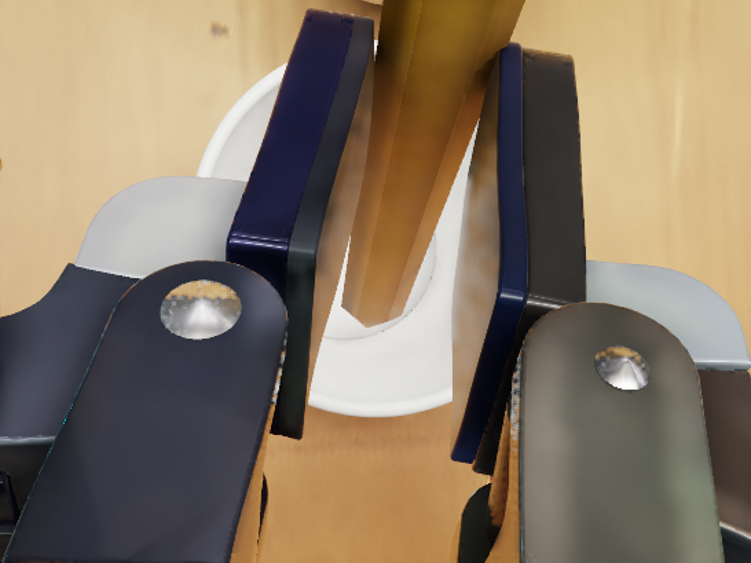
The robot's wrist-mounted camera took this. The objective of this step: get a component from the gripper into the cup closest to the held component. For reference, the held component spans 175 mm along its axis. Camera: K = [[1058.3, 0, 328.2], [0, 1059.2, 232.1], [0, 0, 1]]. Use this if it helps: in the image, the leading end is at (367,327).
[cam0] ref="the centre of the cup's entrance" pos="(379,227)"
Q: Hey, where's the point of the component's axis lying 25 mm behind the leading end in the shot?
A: (374,300)
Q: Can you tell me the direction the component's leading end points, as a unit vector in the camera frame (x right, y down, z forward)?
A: [-0.02, 0.29, 0.96]
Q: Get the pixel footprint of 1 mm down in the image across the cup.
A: 4.3
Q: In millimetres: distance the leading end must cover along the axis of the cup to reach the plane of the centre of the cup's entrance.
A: Can't tell exactly when looking along the axis: about 13 to 39 mm. A side view would settle it.
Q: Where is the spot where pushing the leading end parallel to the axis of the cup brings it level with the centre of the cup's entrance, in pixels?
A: (358,324)
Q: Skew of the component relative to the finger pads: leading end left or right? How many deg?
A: Left, 1 degree
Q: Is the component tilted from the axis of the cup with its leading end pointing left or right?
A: Right
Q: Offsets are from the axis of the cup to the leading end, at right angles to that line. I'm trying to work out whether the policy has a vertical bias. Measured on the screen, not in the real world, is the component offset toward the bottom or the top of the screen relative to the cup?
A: Bottom
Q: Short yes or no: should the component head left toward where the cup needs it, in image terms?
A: No
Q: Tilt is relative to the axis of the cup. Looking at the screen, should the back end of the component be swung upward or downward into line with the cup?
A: downward
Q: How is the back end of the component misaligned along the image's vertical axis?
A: Tilted up
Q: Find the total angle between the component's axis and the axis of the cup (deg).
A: 14 degrees
